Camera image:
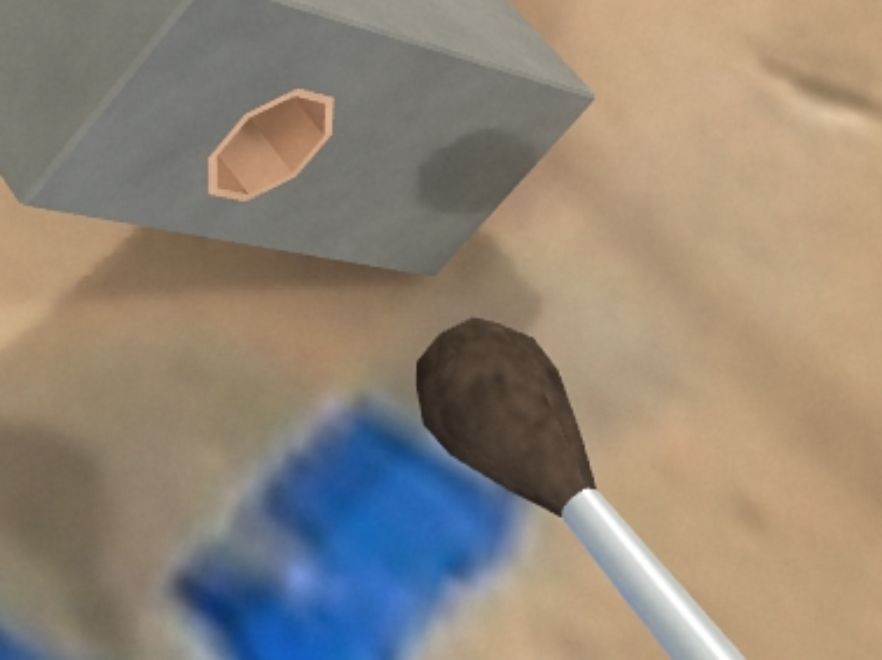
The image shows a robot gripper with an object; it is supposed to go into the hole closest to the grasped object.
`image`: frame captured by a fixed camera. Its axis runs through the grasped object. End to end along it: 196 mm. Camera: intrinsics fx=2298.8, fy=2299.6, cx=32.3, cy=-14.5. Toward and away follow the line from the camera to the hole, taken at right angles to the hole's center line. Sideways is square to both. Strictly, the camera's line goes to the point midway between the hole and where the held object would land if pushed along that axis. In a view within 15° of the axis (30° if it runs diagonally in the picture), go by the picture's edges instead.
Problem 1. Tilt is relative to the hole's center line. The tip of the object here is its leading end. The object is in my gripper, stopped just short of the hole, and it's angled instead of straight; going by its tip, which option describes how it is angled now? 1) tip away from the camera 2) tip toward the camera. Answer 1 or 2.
1

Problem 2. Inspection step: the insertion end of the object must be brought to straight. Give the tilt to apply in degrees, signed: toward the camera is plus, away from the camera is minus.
5°

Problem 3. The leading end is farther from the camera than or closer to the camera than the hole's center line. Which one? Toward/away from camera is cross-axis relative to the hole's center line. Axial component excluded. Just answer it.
closer

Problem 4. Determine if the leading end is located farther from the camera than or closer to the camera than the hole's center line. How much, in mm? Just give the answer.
4.0 mm closer

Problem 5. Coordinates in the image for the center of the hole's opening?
(271,146)

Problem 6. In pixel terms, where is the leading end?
(446,342)

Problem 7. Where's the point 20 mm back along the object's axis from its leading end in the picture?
(579,504)

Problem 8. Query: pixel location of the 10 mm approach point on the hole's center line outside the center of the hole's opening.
(325,216)

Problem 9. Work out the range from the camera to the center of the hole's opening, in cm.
23.3 cm

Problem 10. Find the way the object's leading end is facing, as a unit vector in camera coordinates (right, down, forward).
[-0.45, -0.59, 0.67]

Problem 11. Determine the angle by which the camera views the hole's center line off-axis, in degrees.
60

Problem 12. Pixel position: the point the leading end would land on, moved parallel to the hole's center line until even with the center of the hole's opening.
(271,120)

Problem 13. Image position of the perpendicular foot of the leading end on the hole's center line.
(443,367)

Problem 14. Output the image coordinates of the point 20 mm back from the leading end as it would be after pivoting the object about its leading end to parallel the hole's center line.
(581,513)

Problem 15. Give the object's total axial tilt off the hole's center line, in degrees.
5
